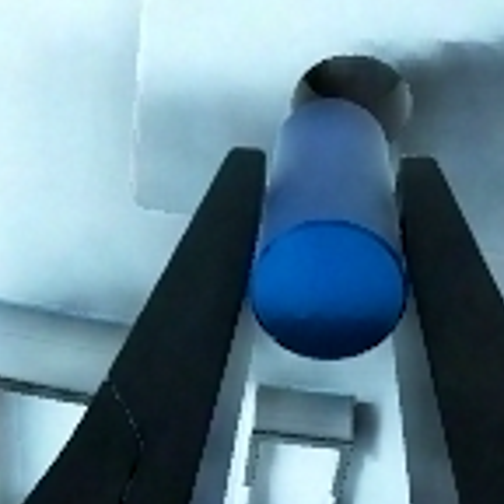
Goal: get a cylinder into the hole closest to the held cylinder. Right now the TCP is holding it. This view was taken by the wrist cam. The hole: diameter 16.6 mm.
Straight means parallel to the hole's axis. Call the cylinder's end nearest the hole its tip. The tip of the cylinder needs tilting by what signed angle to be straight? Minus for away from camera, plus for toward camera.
+17°
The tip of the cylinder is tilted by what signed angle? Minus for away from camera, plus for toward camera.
-17°
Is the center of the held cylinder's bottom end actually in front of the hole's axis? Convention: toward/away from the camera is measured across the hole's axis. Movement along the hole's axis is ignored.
No
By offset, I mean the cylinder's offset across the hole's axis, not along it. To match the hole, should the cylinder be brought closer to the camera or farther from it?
Closer
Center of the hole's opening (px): (351, 106)
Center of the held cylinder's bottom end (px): (331, 150)
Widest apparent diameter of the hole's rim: 119 px
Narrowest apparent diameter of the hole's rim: 99 px
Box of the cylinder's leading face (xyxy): [275, 97, 386, 202]
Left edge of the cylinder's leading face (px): (275, 148)
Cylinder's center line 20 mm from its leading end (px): (330, 197)
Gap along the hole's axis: 4 mm
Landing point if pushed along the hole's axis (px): (331, 134)
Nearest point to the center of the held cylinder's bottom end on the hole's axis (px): (351, 122)
